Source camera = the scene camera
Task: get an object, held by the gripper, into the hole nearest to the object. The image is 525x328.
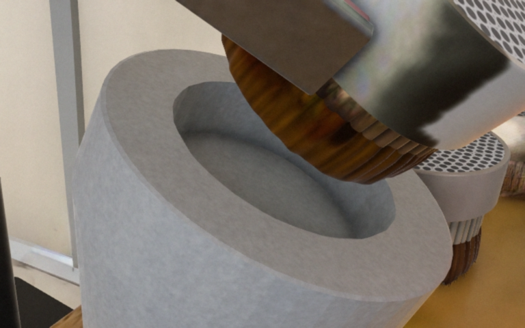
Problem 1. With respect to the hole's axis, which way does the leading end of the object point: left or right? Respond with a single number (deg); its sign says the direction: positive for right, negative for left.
-17
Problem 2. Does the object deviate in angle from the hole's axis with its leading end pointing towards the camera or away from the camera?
away
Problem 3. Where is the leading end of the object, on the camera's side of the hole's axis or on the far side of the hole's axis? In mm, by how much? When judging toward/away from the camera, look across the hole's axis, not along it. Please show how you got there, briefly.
Leading end at [319, 77], hole at [288, 151]
Gap along the axis ≈ 28.4 mm
Pushed straight in, it lands at [278, 149]
Its miss has a component of 4.0 px towards the camera
Scale that way ≈ 1.33 px/mm
Offset = 4.0 / 1.33 = 3.0 mm
Answer: 3.0 mm to the camera's side
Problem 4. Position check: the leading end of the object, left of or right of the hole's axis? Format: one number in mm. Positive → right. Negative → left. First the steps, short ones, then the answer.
Leading end at [319, 77], hole at [288, 151]
Gap along the axis ≈ 28.4 mm
Pushed straight in, it lands at [278, 149]
Its miss has a component of 9.6 px left
Scale that way ≈ 3.02 px/mm
Offset = 9.6 / 3.02 = 3.2 mm
Answer: -3.2
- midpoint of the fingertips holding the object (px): [396, 4]
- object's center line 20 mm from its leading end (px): [366, 38]
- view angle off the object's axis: 60°
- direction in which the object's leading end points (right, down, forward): [-0.60, 0.47, 0.64]
